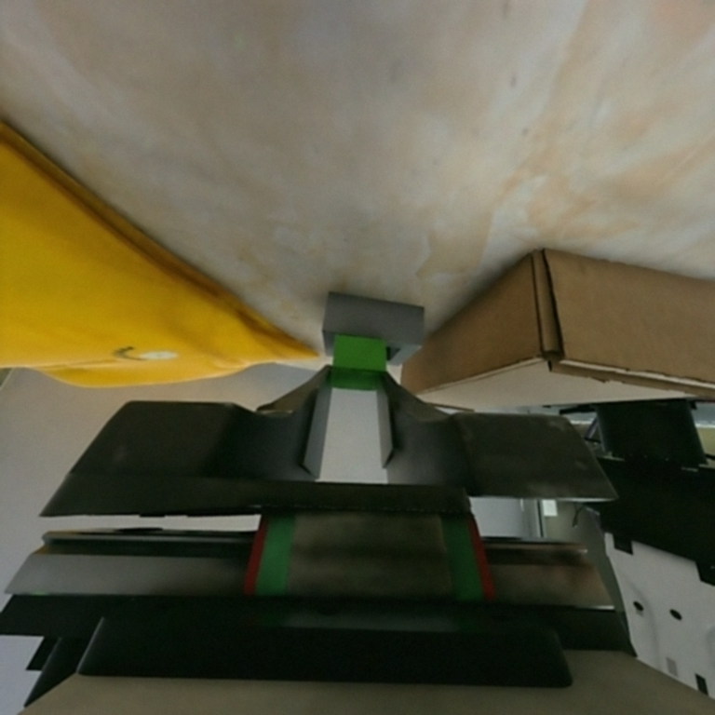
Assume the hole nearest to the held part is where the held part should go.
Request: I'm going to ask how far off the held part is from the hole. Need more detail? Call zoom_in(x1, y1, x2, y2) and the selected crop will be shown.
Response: zoom_in(250, 270, 430, 450)
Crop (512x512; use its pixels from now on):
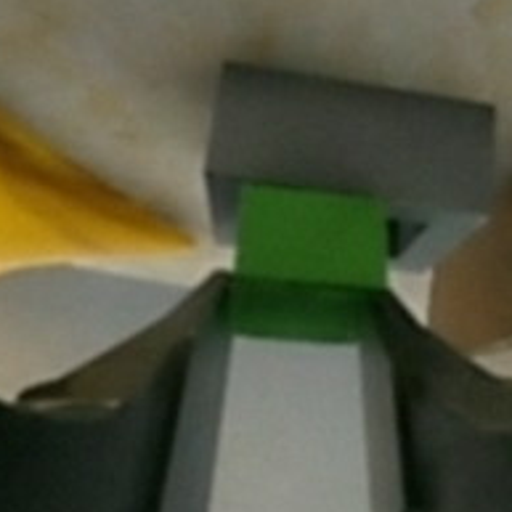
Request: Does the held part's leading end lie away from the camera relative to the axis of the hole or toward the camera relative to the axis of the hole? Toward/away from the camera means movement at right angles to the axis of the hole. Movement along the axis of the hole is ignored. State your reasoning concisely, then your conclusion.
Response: Leading end at [303, 230], hole at [351, 235]
Gap along the axis ≈ 5.9 mm
Pushed straight in, it lands at [306, 207]
Its miss has a component of 22.1 px toward the camera
Scale that way ≈ 1.32 px/mm
Offset = 22.1 / 1.32 = 16.7 mm
Answer: toward
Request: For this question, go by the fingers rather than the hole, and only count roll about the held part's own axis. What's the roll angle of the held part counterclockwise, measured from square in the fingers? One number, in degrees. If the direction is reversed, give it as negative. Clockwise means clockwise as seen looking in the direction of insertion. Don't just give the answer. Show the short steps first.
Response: Across its leading end, its midline runs from [238, 223] to [367, 237]
Square in the fingers, that would run from [238, 229] to [368, 231]
So it's rolled about 9° clockwise
Answer: -9
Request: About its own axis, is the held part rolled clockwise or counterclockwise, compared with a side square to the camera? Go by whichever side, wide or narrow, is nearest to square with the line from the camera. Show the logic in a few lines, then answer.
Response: Across its leading end, its midline runs from [238, 223] to [367, 237]
Square to the camera, that would run from [238, 228] to [368, 232]
So it's rolled about 8° clockwise
Answer: clockwise
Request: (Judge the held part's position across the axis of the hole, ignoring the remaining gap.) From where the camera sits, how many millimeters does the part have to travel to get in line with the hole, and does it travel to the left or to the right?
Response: 12.2 mm, to the right
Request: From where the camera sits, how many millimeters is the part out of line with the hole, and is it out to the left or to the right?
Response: 12.2 mm, to the left
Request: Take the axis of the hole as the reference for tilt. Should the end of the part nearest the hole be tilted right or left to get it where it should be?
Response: right
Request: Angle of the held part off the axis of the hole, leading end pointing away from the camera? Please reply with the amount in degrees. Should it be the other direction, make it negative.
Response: 14
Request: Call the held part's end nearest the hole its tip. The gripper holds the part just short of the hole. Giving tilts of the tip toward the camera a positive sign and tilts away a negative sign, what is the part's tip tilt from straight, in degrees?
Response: -14°
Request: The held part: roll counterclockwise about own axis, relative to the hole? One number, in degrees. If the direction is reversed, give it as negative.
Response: -2
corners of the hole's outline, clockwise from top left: [294, 203], [431, 224], [397, 260], [284, 244]
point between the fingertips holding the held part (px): [295, 268]
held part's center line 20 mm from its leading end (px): [301, 305]
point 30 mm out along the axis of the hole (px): [339, 345]
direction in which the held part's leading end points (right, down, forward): [0.02, -0.86, 0.52]
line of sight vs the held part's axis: 57°
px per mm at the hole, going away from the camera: 1.2
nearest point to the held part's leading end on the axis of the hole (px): [348, 255]
